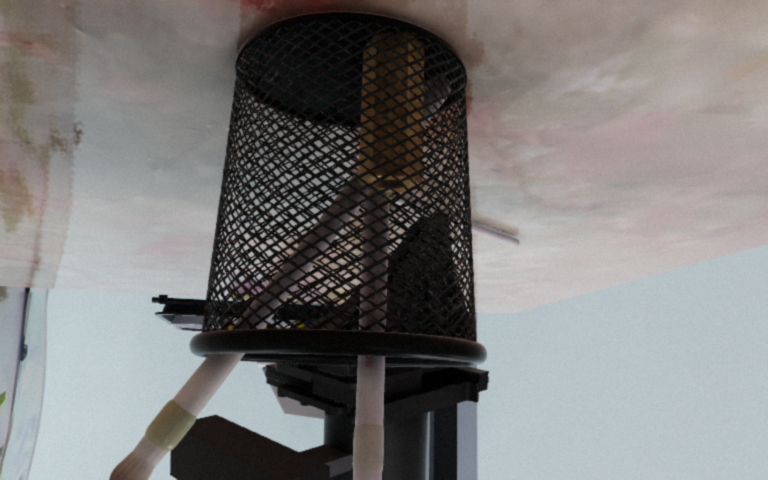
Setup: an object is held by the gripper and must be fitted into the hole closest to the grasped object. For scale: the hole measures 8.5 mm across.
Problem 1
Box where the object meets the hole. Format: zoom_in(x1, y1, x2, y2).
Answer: zoom_in(320, 160, 430, 270)
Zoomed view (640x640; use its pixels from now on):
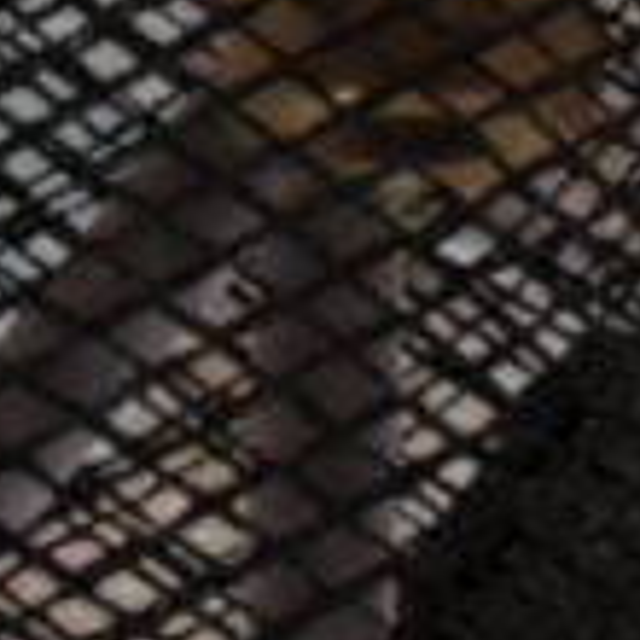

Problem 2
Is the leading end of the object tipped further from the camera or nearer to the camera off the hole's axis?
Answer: Further

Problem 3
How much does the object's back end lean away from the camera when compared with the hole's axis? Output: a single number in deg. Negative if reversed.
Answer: -12

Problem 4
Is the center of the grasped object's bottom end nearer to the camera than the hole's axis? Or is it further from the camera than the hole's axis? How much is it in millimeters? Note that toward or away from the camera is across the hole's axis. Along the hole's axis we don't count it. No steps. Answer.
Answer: Further, 3.4 mm

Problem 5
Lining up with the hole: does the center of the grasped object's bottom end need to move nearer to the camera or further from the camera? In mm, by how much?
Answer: Nearer, 3.4 mm
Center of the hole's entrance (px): (407, 142)
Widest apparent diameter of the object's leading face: 118 px
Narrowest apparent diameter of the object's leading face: 58 px
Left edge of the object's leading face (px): (273, 174)
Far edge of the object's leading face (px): (332, 205)
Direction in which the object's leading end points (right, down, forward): [0.02, -0.91, 0.42]
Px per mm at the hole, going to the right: 20.0

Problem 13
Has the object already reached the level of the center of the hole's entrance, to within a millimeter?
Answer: Yes
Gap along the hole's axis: 0.8 mm
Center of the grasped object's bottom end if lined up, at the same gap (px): (407, 158)
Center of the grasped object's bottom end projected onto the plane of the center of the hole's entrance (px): (332, 160)
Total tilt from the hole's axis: 12°
